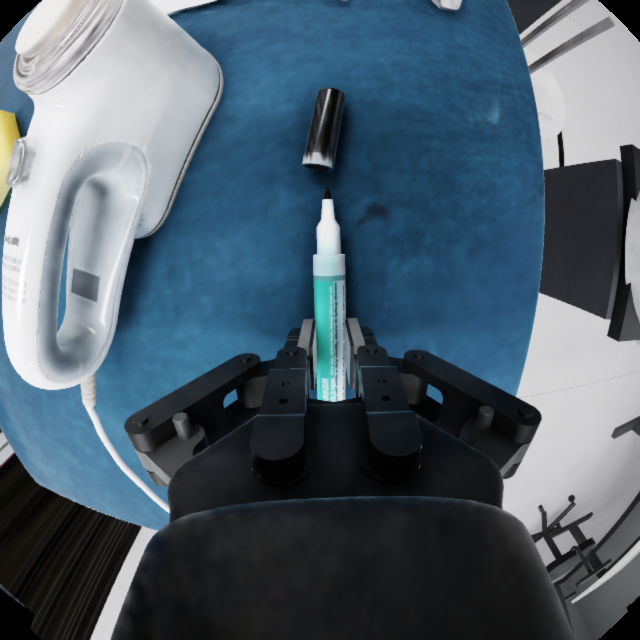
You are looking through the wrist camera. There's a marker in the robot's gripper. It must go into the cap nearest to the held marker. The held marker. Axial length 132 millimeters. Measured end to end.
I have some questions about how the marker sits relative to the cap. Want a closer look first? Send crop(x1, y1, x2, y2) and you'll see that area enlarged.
crop(280, 140, 390, 250)
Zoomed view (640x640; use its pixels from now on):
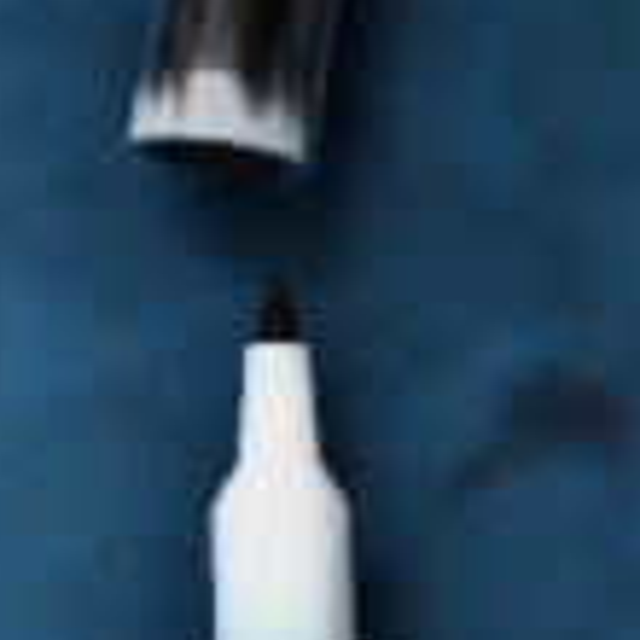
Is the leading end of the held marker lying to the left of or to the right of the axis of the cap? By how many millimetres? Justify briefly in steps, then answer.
Leading end at (274, 282), cap at (219, 160)
Gap along the axis ≈ 10.1 mm
Pushed straight in, it lands at (293, 172)
Its miss has a component of 75.7 px to the right
Scale that way ≈ 11.57 px/mm
Offset = 75.7 / 11.57 = 6.5 mm
=> Right, 6.5 mm
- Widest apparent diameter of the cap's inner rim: 143 px
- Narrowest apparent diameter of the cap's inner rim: 29 px
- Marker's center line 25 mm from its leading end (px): (282, 563)
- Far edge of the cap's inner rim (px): (218, 175)
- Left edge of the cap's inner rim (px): (148, 150)
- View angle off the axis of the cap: 78 degrees
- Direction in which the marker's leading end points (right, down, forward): [-0.03, -0.97, -0.25]
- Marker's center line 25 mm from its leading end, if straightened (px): (227, 559)
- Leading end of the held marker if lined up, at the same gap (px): (200, 270)
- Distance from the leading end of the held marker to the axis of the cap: 6.5 mm
